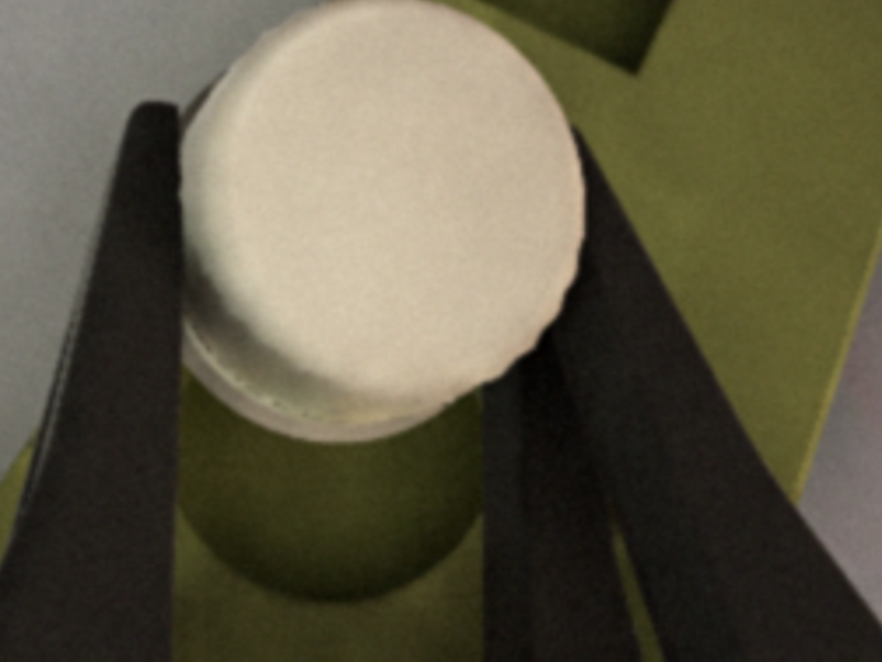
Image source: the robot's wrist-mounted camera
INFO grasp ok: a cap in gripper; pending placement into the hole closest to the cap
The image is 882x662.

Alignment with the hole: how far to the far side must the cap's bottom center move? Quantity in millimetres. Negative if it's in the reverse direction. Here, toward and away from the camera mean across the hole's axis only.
-5
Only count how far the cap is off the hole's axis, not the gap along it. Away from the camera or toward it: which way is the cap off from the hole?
away
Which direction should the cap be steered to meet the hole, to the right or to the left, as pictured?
It should be steered to the right.
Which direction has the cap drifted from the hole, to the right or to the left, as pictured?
It has drifted to the left.
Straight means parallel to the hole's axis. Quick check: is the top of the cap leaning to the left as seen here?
No.
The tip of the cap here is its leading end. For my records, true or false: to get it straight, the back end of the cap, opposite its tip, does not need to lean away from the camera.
False
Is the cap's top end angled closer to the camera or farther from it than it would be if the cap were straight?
It's angled closer to the camera.
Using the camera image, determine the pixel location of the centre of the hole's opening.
[334, 413]
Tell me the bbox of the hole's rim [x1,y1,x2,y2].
[161, 250, 504, 602]
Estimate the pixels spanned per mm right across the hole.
10.2
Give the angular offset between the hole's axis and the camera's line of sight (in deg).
18 degrees
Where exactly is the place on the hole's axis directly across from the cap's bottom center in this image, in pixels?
[350, 288]
